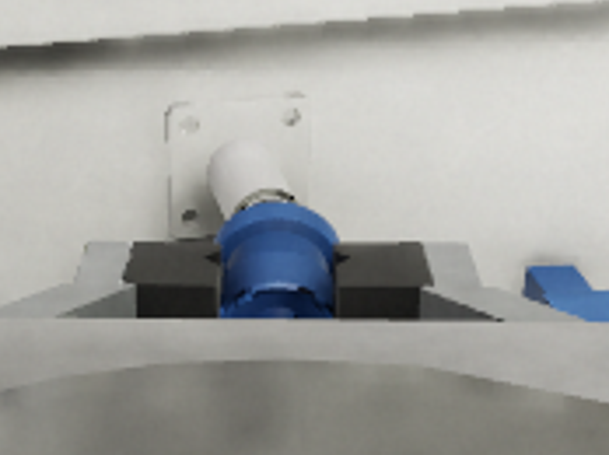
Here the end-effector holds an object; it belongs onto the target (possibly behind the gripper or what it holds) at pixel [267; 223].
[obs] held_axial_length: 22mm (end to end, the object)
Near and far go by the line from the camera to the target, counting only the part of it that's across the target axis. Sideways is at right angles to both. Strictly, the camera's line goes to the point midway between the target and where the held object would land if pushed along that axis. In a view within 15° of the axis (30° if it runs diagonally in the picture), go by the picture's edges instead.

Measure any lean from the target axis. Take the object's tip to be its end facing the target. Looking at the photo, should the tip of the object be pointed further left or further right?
It should be pointed further left.
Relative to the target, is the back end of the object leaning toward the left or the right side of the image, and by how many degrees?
Toward the left side, 15 degrees
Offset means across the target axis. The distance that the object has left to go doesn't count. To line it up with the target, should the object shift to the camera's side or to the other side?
the camera's side
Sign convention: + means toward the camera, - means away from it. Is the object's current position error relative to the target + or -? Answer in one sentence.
The error is -.
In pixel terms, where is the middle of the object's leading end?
(276, 252)
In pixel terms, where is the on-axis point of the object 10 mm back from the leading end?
(276, 306)
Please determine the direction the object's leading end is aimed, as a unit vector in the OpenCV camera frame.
[0.04, -0.61, 0.79]
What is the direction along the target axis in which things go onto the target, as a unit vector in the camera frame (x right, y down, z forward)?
[-0.18, -0.48, 0.86]
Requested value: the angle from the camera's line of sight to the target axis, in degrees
30°
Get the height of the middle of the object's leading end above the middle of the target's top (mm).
2 mm
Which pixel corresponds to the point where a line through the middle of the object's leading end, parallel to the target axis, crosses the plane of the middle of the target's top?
(272, 242)
